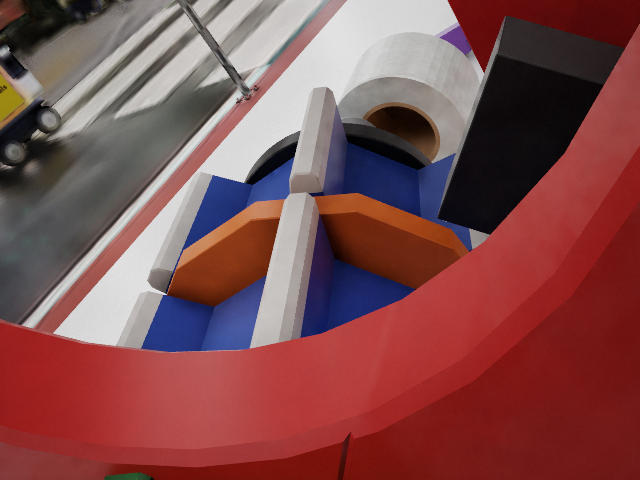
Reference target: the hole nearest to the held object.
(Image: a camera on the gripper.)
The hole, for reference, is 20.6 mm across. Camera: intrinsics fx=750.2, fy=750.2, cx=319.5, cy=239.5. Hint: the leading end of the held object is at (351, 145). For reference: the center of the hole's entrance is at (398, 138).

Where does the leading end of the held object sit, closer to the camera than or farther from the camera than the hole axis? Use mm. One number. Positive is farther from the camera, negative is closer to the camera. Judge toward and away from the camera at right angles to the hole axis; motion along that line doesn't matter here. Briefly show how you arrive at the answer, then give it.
Leading end at (351, 145), hole at (398, 138)
Gap along the axis ≈ 3.9 mm
Pushed straight in, it lands at (355, 137)
Its miss has a component of 14.7 px farther from the camera
Scale that way ≈ 2.92 px/mm
Offset = 14.7 / 2.92 = 5.0 mm
=> +5.0
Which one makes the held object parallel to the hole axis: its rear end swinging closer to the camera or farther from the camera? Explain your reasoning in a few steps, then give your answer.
Leading end at (351, 145)
50 mm back along its center line: (342, 244)
If it were straight, that would be at (299, 266)
The difference has a component of 31.4 px closer to the camera
At about 3.05 px/mm, that's 31.4 / 3.05 = 10.3 mm
Its rear end leans asin(10.3 / 50) = 12° that way, so its leading end points farther from the camera
=> Farther
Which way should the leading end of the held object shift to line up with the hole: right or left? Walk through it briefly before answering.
Leading end at (351, 145), hole at (398, 138)
Gap along the axis ≈ 3.9 mm
Pushed straight in, it lands at (355, 137)
Its miss has a component of 40.8 px left
Scale that way ≈ 3.58 px/mm
Offset = 40.8 / 3.58 = 11.4 mm
=> Right
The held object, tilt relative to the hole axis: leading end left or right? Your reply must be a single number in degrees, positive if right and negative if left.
-8
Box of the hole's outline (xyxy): [362, 106, 435, 168]
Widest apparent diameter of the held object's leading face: 65 px
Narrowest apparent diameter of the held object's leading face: 59 px
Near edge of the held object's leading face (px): (361, 116)
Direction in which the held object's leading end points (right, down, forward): [0.08, -0.55, 0.83]
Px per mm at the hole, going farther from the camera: 3.0
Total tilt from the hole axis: 15°
